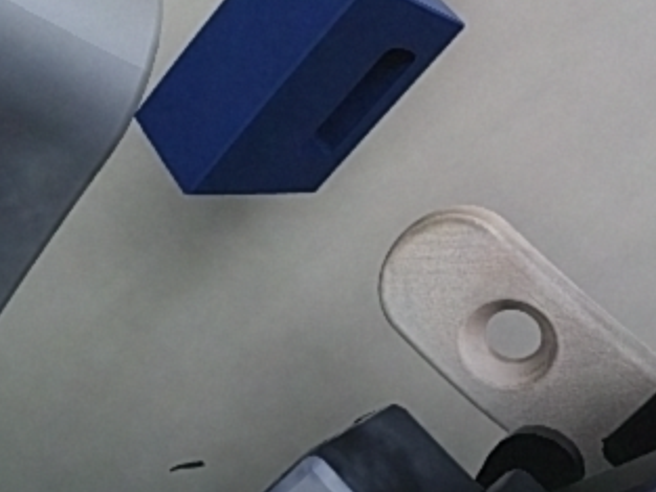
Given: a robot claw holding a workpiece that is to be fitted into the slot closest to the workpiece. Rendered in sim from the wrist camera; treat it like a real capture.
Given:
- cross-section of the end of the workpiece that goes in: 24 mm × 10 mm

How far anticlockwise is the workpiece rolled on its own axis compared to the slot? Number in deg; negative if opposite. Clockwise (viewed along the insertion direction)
-1

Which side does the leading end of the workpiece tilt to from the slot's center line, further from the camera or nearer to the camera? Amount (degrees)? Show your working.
If it were straight, the workpiece would be seen about 76° from end-on
It's seen about 85° from end-on
Its rear end leans 85 - 76 = 9° further from the camera, so its leading end points nearer to the camera
Final answer: nearer, 9 deg

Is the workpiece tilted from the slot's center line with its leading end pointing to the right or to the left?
left

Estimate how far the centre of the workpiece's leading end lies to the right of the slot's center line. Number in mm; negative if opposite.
-7.5

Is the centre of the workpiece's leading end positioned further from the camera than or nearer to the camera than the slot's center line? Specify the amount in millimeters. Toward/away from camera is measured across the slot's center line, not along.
further, 0.8 mm

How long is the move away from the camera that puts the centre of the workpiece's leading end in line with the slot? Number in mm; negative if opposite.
-0.8

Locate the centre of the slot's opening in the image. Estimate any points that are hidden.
[357, 105]

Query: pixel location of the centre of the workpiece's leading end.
[404, 230]

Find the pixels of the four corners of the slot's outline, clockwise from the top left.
[391, 44], [420, 54], [326, 158], [292, 157]

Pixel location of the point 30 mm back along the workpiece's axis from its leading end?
[545, 363]

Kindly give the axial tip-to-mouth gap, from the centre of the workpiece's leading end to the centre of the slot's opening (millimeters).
20.9 mm

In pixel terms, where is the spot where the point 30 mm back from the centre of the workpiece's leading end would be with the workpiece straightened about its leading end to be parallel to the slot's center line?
[538, 373]

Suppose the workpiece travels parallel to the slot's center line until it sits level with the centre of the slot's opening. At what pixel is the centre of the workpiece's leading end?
[323, 136]
